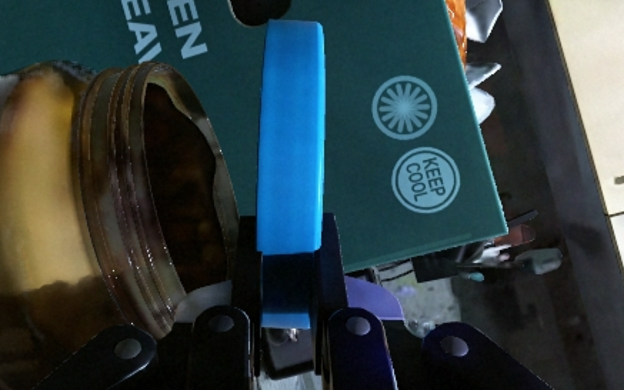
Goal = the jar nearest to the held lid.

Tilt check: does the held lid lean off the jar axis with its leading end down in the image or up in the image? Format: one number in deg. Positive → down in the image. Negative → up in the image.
-17

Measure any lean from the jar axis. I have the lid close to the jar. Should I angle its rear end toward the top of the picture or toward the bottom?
Top

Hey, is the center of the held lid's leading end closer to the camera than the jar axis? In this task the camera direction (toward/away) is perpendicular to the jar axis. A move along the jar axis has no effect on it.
no

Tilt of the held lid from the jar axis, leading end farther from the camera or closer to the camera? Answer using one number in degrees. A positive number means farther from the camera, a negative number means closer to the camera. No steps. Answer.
-7

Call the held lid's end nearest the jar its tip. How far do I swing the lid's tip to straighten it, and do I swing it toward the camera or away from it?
7°, away from the camera

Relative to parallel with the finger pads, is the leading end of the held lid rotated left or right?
left
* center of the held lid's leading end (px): [265, 171]
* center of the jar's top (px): [202, 195]
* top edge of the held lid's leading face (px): [269, 22]
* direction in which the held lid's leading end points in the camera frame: [-1.00, -0.03, 0.03]
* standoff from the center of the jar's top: 1.89 cm
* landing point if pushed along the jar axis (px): [209, 187]
